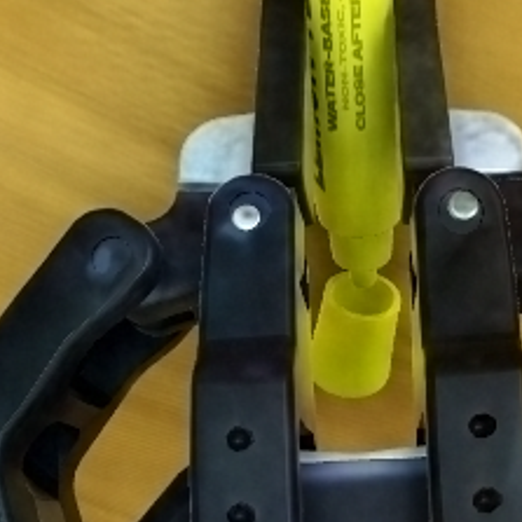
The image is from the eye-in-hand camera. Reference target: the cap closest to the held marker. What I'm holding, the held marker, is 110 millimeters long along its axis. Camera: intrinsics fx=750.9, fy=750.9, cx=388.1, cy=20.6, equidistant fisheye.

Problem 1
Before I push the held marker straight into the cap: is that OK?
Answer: No. Tilt the held marker's rear end 11° to the right, pivoting on its leading end. Then push it straight in.
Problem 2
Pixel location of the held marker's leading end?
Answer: (364,287)
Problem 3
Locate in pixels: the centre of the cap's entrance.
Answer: (363,294)
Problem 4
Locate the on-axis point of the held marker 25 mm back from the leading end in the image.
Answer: (358,188)
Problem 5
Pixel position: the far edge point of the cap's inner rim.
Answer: (367,275)
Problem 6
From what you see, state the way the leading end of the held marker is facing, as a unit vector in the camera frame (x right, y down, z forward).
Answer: [0.03, 0.94, 0.35]
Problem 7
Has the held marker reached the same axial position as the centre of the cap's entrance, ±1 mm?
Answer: yes
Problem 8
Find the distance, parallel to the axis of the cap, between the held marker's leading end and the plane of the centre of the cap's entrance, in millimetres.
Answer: 0 mm
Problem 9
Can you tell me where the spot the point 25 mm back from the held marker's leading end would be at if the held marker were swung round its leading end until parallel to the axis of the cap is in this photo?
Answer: (384,189)
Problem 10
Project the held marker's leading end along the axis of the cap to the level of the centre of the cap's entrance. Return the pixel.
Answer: (363,288)
